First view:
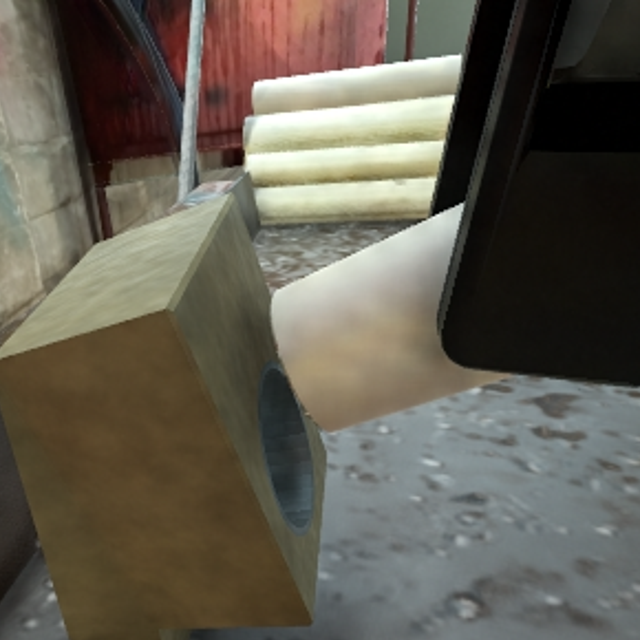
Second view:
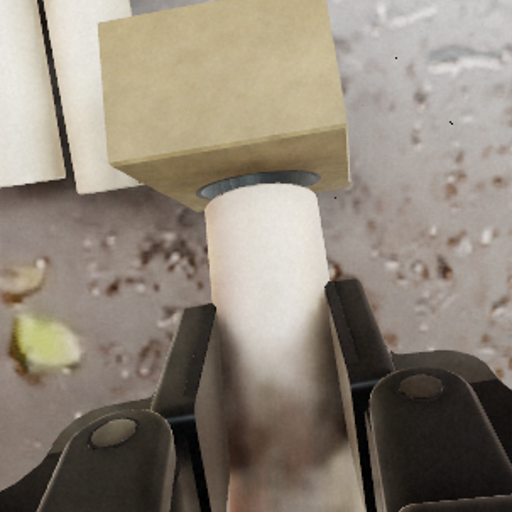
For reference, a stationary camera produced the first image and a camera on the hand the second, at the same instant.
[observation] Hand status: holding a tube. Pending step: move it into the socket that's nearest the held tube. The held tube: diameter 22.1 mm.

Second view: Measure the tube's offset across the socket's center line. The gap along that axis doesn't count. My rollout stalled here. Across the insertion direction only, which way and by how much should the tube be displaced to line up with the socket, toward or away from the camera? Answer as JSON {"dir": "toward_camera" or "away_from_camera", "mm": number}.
{"dir": "away_from_camera", "mm": 14}
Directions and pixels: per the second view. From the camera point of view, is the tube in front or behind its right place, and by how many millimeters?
In front, 14 mm
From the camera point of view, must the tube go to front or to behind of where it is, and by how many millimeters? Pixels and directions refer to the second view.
To behind, 14 mm
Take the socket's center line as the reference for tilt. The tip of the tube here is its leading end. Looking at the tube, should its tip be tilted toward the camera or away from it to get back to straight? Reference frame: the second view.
toward
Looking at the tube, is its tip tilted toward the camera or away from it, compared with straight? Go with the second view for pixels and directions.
away
